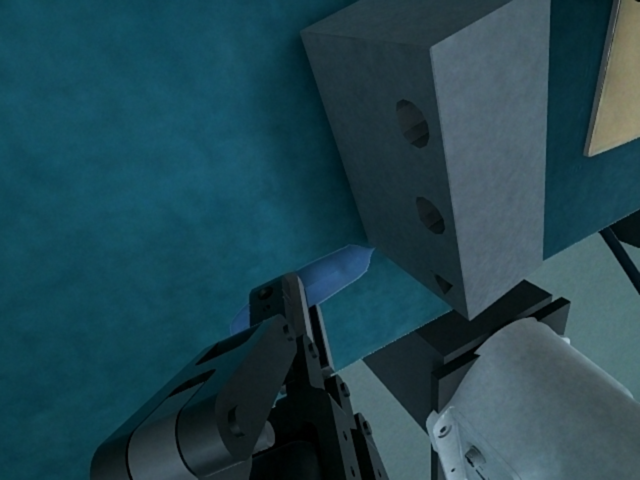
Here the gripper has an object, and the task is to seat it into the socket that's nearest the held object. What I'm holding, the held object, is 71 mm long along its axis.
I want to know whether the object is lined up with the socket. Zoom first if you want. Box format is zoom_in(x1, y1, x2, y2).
zoom_in(260, 150, 480, 370)
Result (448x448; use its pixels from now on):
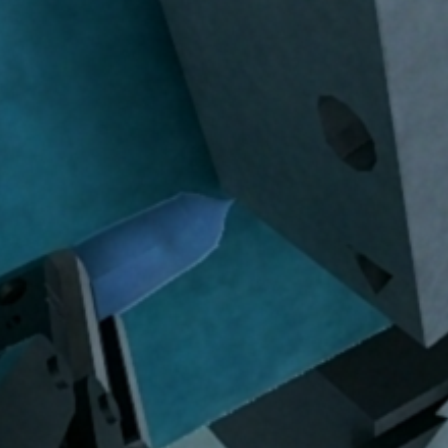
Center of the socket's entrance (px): (344, 134)
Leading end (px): (235, 198)
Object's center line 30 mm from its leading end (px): (110, 271)
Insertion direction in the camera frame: [0.82, -0.53, 0.22]
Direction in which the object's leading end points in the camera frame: [0.86, -0.50, 0.02]
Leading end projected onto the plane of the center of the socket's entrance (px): (332, 132)
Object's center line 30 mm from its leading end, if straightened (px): (117, 278)
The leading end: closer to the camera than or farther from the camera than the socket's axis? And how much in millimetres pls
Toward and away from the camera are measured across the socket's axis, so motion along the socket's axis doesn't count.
Farther, 4 mm
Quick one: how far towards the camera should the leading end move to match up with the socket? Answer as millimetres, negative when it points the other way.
4
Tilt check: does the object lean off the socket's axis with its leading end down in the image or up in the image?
Down
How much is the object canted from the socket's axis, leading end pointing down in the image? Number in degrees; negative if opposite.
4
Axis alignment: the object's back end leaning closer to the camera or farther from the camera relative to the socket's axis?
Farther
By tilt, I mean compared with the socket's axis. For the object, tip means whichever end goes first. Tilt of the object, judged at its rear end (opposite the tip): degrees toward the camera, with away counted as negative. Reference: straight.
-11°
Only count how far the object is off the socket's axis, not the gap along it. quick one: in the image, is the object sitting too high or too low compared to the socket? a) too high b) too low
a
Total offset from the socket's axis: 5 mm
